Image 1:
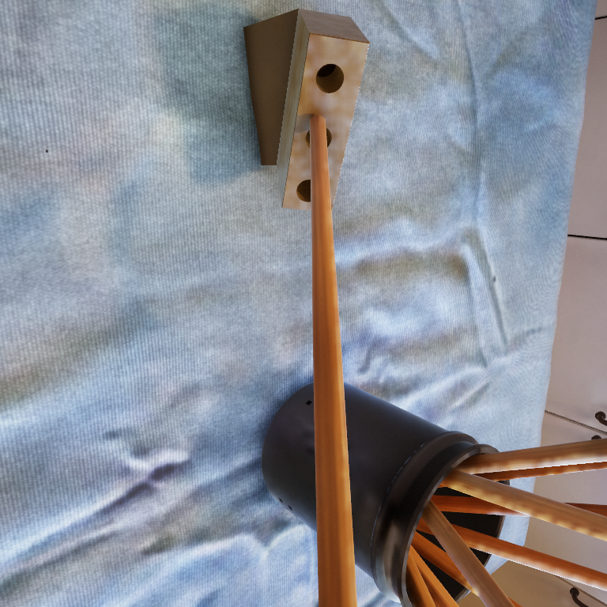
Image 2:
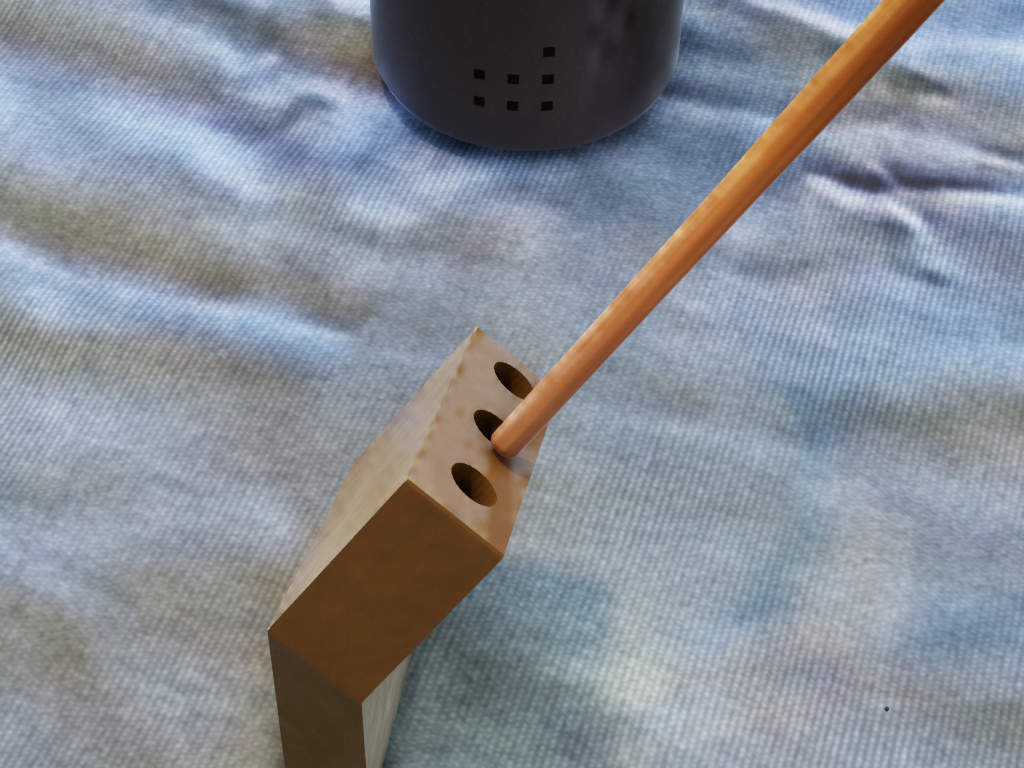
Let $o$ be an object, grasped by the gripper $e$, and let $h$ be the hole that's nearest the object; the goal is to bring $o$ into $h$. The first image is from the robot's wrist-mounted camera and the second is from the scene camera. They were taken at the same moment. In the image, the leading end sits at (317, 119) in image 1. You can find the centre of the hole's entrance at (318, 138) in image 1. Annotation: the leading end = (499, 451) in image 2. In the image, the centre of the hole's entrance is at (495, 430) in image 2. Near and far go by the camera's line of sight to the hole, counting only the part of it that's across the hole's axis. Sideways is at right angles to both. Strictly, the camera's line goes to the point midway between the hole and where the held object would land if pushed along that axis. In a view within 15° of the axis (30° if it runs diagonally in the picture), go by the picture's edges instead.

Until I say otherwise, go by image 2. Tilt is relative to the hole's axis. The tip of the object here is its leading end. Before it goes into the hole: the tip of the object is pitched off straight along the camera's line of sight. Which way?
Toward the lens
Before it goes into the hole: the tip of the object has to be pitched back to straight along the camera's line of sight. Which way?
Away from the lens
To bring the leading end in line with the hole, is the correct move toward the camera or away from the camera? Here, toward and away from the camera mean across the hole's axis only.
Away
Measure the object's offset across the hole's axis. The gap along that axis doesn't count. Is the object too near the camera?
Yes
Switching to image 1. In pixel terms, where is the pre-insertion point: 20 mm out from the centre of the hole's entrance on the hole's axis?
(325, 161)
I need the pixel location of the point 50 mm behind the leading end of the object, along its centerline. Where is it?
(321, 221)
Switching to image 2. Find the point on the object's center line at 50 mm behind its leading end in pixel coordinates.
(695, 238)
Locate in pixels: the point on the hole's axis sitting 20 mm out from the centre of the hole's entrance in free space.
(566, 353)
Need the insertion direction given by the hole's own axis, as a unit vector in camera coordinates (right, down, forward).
[-0.62, 0.67, 0.41]
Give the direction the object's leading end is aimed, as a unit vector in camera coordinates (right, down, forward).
[-0.67, 0.73, 0.15]
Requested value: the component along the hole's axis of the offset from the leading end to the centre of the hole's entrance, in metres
0.001 m
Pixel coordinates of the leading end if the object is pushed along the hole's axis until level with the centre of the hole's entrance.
(496, 453)
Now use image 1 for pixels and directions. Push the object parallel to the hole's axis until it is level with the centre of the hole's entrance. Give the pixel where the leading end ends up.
(317, 119)
